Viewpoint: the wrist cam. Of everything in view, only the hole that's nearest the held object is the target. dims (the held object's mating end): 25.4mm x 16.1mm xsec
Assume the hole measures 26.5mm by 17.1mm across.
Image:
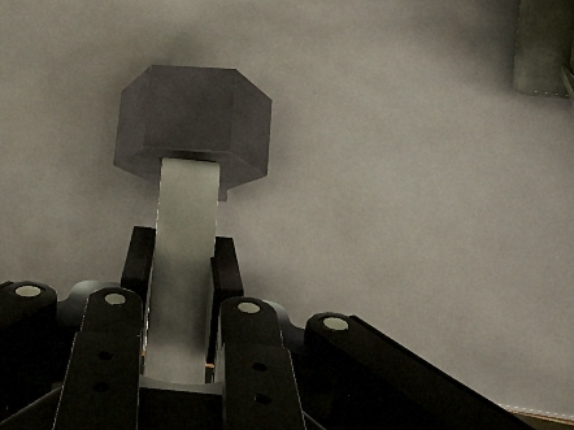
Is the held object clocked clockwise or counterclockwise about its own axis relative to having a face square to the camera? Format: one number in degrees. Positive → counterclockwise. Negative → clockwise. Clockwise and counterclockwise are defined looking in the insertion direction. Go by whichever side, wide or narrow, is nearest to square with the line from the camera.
-3
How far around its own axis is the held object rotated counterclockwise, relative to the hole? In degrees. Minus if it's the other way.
-6
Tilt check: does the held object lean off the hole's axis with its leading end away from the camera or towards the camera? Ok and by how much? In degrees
1 deg towards
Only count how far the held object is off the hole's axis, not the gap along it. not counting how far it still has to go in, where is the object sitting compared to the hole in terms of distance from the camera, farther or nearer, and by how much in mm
nearer, 13.1 mm
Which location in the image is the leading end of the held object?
(189, 167)
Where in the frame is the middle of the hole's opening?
(189, 171)
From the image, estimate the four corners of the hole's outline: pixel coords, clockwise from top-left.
(158, 156), (216, 160), (216, 183), (165, 180)
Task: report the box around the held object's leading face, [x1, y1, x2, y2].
[161, 154, 221, 179]
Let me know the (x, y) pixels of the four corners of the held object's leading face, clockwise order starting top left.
(162, 154), (221, 159), (212, 179), (161, 174)
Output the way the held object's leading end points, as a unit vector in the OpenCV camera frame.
[0.09, -0.98, 0.18]
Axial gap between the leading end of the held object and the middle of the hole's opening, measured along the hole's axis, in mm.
2.6 mm
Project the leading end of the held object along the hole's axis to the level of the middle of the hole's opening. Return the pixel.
(190, 159)
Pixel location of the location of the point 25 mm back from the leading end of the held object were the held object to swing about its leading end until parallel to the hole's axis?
(181, 252)
